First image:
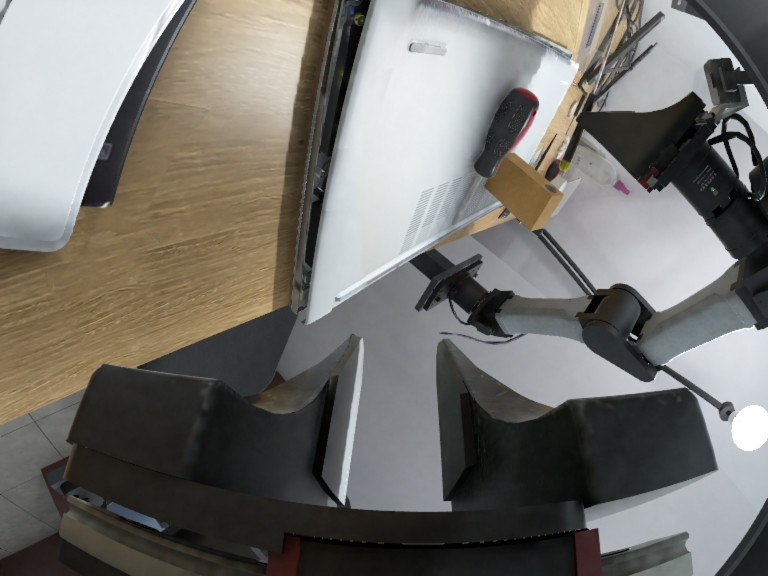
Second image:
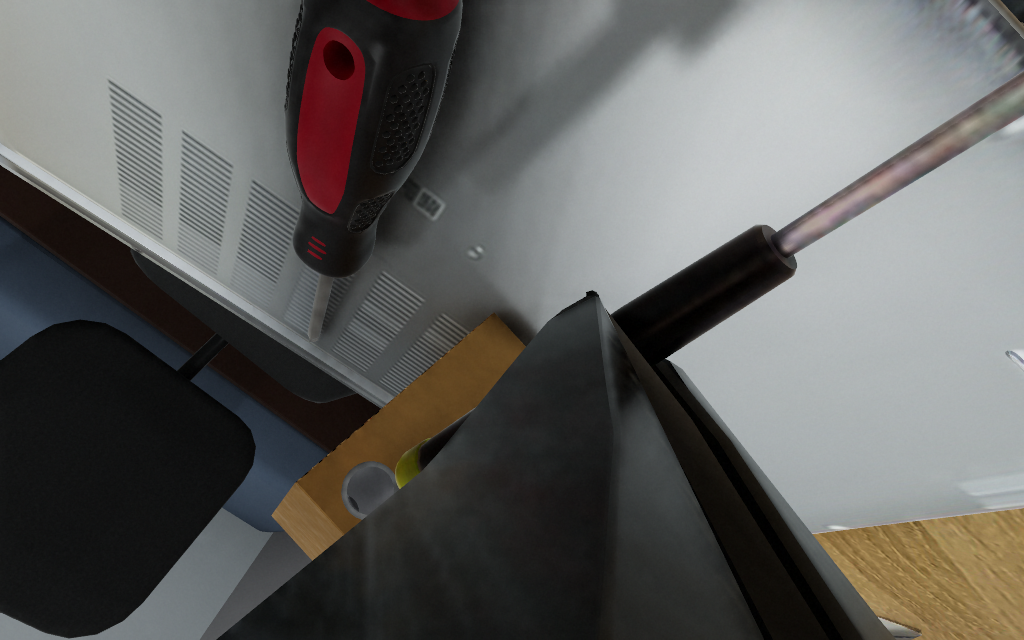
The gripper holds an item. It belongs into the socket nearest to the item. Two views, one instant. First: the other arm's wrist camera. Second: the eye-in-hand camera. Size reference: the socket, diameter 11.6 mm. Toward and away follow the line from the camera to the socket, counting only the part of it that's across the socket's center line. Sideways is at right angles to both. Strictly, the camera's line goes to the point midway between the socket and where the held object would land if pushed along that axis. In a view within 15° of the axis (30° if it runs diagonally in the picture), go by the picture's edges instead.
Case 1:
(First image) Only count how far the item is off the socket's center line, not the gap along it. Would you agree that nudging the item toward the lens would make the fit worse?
No

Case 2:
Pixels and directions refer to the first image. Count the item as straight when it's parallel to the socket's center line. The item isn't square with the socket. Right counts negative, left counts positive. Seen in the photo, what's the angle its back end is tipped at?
7°

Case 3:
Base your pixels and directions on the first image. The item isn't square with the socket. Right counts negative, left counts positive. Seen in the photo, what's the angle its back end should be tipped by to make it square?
-7°

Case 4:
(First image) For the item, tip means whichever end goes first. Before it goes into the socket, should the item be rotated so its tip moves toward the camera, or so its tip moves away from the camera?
It should be rotated so its tip moves away from the camera.

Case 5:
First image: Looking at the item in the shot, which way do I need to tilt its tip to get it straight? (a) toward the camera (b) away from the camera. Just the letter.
b

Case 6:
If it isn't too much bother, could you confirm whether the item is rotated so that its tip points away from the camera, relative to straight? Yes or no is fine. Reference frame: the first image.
No
